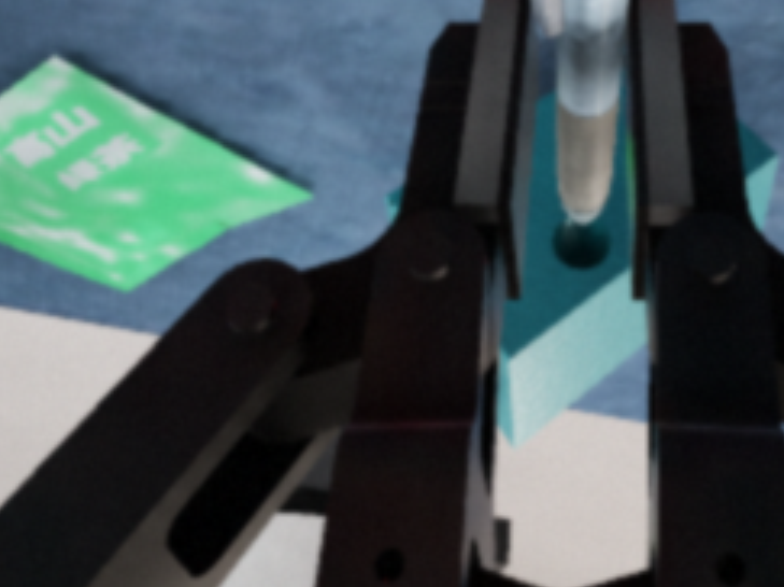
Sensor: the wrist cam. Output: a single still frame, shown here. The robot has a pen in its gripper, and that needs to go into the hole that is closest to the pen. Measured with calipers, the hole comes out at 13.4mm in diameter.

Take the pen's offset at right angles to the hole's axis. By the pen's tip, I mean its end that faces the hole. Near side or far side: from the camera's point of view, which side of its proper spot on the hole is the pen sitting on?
Near side
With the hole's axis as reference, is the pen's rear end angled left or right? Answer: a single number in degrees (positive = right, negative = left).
1
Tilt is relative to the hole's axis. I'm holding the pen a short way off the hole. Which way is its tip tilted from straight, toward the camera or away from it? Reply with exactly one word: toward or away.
away
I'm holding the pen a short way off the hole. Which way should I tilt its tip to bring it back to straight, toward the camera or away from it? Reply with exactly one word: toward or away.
toward
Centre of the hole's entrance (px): (581, 241)
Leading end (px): (582, 212)
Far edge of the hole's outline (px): (582, 215)
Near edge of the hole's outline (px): (581, 269)
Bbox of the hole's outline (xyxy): [551, 215, 611, 269]
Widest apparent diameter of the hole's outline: 60 px
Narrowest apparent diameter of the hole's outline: 54 px
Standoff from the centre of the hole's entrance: 26.1 mm
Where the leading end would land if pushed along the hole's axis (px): (581, 279)
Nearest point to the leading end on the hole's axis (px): (583, 174)
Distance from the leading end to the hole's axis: 9.0 mm
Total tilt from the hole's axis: 12°
